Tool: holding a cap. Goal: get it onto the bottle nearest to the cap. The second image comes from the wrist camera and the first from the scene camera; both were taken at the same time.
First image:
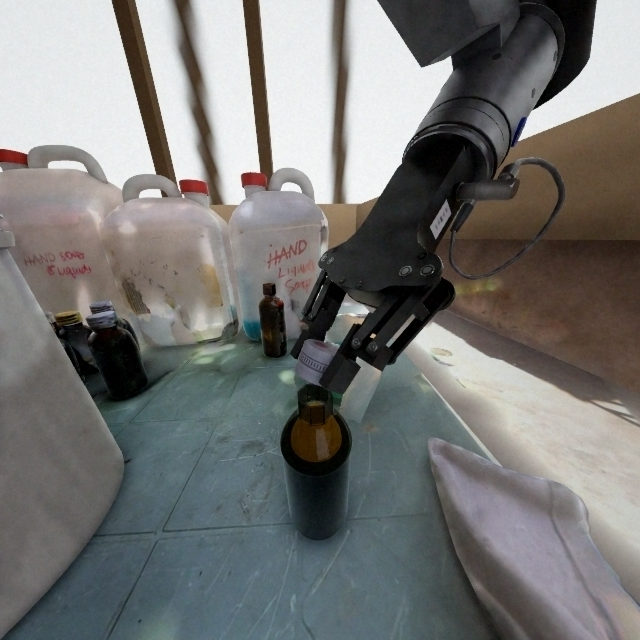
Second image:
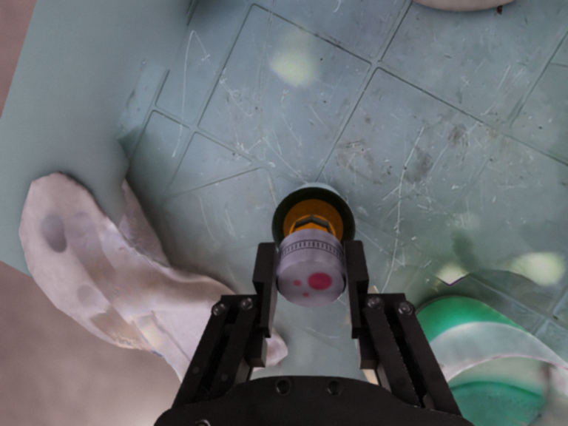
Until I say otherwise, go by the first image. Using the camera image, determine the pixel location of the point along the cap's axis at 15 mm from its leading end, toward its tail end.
(324, 352)
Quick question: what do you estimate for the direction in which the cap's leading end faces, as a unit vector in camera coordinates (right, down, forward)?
[-0.34, 0.93, 0.11]
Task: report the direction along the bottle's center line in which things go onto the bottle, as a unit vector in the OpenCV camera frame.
[0.02, 0.93, 0.37]
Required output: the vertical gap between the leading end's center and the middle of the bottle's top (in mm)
14.2 mm
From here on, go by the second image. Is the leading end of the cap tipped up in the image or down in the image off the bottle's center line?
Up
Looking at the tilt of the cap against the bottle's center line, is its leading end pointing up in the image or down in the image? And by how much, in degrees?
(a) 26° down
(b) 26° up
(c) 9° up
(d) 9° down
b
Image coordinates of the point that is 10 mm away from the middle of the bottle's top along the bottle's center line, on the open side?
(310, 248)
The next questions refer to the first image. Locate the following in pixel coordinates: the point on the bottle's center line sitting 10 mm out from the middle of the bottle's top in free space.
(314, 381)
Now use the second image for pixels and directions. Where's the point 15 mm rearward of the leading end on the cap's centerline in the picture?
(310, 278)
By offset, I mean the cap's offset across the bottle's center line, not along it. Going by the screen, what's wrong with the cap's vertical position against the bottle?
It's low
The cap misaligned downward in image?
Yes
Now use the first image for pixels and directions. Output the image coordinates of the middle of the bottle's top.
(315, 394)
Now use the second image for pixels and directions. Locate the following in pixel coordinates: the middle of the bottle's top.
(311, 243)
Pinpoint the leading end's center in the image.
(310, 254)
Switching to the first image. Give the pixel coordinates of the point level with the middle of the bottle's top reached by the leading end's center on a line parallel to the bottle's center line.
(317, 393)
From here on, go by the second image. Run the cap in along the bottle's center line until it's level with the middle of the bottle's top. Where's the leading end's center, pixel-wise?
(311, 247)
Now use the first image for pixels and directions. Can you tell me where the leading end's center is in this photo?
(316, 374)
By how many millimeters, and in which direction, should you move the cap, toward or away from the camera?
0.8 mm toward the camera
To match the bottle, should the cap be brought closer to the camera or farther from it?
Closer
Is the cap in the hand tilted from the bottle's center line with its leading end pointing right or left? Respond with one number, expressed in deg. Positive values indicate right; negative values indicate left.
-22
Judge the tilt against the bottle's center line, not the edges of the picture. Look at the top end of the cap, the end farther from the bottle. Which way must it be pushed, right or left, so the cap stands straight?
Left
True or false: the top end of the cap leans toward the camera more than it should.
False
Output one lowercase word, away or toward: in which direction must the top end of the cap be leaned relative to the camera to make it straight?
toward
